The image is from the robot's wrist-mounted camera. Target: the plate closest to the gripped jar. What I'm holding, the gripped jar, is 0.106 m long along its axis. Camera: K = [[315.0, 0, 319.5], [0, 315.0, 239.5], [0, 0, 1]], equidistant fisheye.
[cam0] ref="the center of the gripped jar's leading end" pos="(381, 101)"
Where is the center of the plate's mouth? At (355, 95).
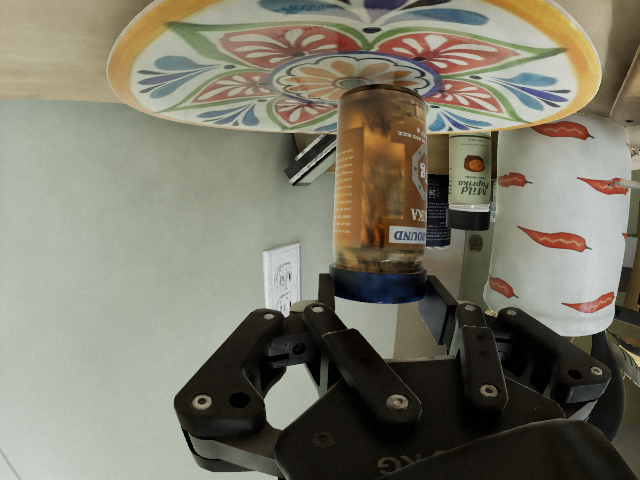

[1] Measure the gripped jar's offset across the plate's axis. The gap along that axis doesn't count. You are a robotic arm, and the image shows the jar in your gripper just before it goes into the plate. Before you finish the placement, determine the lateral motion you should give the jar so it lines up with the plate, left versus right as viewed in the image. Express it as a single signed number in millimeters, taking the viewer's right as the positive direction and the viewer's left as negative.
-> -15.5 mm

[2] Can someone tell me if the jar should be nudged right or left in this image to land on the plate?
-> It should be nudged left.

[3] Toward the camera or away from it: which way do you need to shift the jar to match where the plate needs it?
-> Away

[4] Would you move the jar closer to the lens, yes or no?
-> No

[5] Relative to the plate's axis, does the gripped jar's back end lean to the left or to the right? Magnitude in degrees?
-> Left, 1.0°

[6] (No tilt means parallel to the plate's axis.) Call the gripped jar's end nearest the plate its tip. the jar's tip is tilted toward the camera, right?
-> no

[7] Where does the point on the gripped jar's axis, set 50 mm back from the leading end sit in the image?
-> (380, 187)

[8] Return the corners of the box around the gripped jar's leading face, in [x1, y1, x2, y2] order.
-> [338, 82, 425, 117]

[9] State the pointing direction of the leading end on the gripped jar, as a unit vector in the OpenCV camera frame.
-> [0.05, -1.00, -0.03]

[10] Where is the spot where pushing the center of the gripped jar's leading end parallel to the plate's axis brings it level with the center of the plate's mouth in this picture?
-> (381, 92)

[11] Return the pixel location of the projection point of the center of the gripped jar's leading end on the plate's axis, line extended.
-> (355, 105)

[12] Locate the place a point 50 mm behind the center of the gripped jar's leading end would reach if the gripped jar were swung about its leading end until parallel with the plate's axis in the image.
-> (381, 188)
